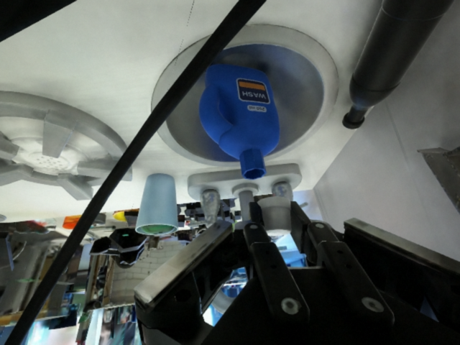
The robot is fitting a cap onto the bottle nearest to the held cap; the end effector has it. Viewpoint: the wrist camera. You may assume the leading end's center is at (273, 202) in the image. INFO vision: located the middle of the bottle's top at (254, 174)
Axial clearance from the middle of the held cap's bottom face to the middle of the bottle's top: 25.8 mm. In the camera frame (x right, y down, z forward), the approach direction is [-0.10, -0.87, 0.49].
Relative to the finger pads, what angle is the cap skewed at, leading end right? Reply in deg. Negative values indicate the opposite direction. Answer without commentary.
1
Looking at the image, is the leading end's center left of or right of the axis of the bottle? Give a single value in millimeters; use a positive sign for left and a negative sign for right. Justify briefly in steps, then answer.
Leading end at (273, 202), bottle at (254, 174)
Gap along the axis ≈ 25.8 mm
Pushed straight on, it lands at (266, 173)
Its miss has a component of 12.6 px right
Scale that way ≈ 1.23 px/mm
Offset = 12.6 / 1.23 = 10.2 mm
Answer: -10.2
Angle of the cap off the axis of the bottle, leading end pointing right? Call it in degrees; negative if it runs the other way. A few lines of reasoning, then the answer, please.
Leading end at (273, 202)
20 mm back along its center line: (275, 228)
If it were straight, that would be at (278, 228)
The difference has a component of 3.0 px left
At about 1.41 px/mm, that's 3.0 / 1.41 = 2.1 mm
Its rear end leans asin(2.1 / 20) = 6° that way, so its leading end points right
Answer: 6
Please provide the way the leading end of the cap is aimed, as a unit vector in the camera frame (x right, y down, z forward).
[0.00, -0.87, 0.49]
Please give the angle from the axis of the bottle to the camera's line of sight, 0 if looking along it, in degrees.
62°
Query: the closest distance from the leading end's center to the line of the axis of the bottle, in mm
10.7 mm
